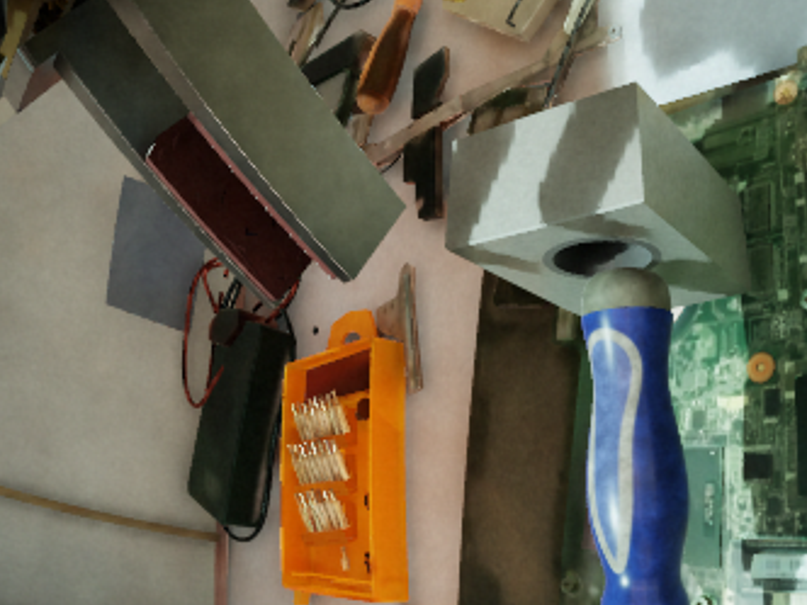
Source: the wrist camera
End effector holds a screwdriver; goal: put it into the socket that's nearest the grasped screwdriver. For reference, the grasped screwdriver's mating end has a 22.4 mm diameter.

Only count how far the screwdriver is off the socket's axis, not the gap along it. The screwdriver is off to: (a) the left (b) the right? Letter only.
b
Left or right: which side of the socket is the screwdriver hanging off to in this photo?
right
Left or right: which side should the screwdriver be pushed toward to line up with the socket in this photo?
left
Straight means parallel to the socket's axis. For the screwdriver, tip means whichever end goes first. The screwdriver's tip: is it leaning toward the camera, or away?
toward
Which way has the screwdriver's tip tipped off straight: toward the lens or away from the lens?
Toward the lens, by 4°.
